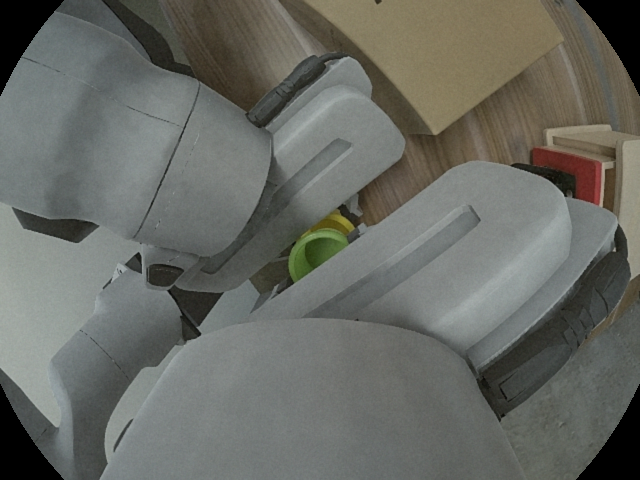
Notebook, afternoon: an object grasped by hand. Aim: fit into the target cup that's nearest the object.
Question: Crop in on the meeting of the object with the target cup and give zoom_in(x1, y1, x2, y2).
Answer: zoom_in(280, 210, 380, 310)
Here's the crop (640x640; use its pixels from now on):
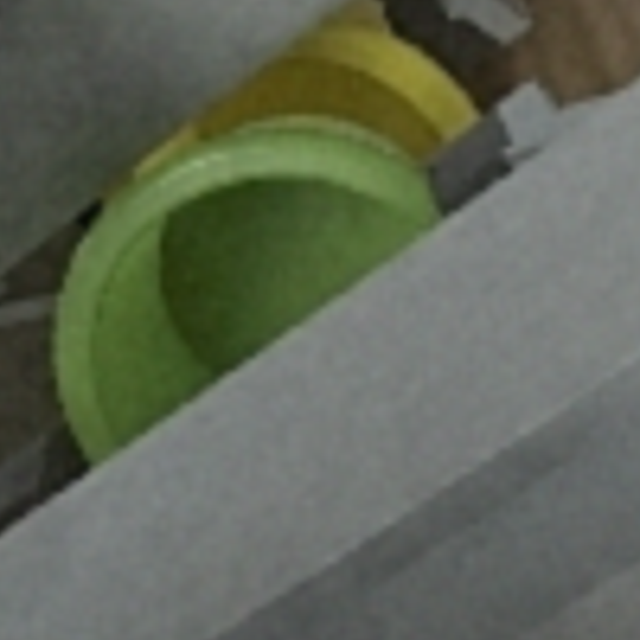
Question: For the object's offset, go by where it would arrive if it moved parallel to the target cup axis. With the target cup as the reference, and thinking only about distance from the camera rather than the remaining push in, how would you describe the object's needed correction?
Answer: Closer to the camera
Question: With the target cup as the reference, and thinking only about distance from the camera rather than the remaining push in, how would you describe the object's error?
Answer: Further from the camera than the target
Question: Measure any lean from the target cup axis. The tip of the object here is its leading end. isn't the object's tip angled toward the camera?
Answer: no
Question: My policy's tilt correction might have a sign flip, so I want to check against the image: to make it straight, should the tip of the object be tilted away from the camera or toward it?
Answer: The tip should be tilted toward the camera.
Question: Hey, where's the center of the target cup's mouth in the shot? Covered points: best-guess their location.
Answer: (298, 214)
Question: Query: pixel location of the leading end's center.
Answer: (303, 264)
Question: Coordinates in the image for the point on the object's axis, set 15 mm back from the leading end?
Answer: (297, 301)
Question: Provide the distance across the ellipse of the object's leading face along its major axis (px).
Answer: 305 px
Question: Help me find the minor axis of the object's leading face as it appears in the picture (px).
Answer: 290 px
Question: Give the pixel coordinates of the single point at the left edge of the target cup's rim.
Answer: (137, 173)
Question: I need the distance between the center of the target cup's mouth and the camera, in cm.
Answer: 20.7 cm
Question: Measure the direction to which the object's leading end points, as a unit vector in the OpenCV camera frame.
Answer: [0.08, -0.25, 0.97]
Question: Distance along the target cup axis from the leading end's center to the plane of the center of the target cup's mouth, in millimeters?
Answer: 9.5 mm
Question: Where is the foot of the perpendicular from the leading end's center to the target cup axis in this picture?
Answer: (290, 246)
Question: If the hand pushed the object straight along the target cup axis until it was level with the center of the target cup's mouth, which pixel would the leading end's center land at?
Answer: (311, 232)
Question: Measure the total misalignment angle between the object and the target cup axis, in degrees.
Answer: 11 degrees
